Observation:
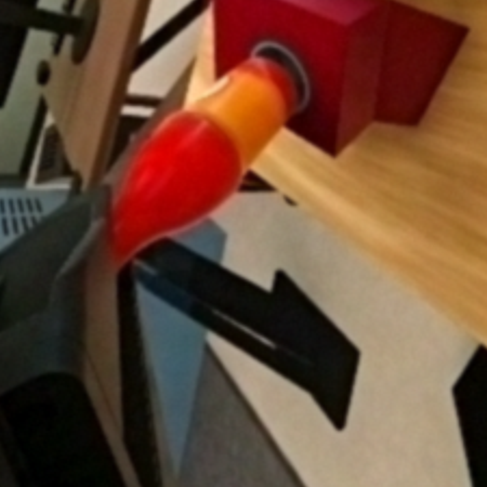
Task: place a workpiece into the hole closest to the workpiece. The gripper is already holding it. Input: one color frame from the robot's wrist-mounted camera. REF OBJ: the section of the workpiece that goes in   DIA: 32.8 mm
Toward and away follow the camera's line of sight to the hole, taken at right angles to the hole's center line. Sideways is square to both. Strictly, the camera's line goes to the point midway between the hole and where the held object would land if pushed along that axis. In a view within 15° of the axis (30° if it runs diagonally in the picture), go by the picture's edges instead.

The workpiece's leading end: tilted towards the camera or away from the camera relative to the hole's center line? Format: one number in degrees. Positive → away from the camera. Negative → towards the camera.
14
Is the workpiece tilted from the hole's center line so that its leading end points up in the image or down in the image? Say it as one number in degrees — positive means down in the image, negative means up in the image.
-8
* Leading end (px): (268, 86)
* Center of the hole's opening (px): (277, 78)
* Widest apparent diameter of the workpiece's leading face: 66 px
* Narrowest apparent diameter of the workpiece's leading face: 51 px
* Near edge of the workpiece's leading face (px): (290, 71)
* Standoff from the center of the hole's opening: 9.6 mm
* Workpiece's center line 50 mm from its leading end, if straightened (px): (178, 144)
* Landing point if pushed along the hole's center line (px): (281, 77)
